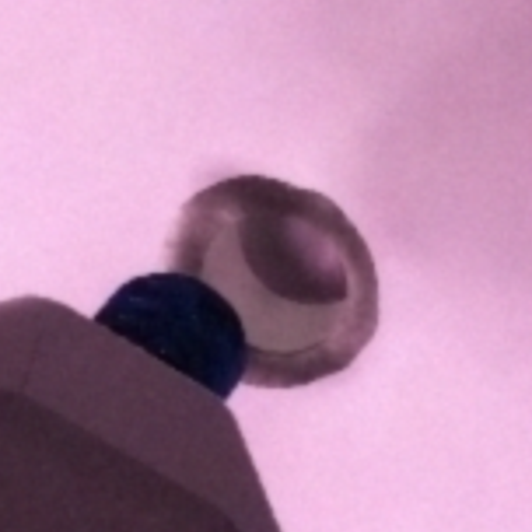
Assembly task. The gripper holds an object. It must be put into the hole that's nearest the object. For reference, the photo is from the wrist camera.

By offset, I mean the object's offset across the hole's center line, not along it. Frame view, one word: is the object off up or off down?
up
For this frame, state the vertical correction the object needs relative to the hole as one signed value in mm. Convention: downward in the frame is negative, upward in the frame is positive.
-3.4 mm
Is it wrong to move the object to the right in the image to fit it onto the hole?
No
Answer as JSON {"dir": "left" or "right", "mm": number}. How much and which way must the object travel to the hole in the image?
{"dir": "right", "mm": 0.7}
